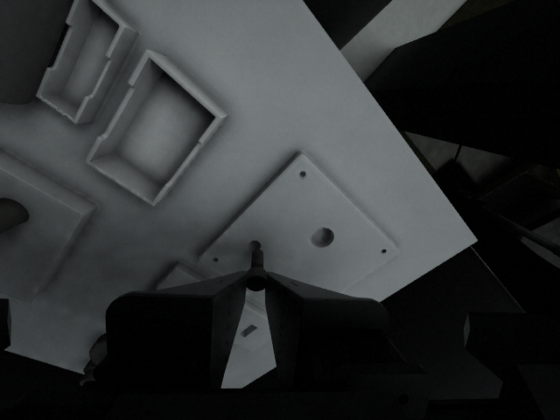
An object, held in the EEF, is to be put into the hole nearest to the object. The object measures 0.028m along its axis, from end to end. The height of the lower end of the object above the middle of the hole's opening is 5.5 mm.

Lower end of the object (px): (257, 253)
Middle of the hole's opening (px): (254, 245)
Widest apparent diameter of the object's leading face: 12 px
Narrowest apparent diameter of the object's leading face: 9 px
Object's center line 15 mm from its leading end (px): (257, 268)
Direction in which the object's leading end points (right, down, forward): [-0.06, -0.44, 0.89]
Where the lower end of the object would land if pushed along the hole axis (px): (258, 249)
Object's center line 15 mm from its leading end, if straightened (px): (256, 268)
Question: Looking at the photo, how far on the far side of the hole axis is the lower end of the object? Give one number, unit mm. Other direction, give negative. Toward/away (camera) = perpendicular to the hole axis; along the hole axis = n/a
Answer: +2.6
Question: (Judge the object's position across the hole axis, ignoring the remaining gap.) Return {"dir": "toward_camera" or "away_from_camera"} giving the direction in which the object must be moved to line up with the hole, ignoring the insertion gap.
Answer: {"dir": "toward_camera"}
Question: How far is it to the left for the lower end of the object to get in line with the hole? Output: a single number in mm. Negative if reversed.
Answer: +2.8
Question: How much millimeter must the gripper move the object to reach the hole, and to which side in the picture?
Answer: 2.8 mm to the left
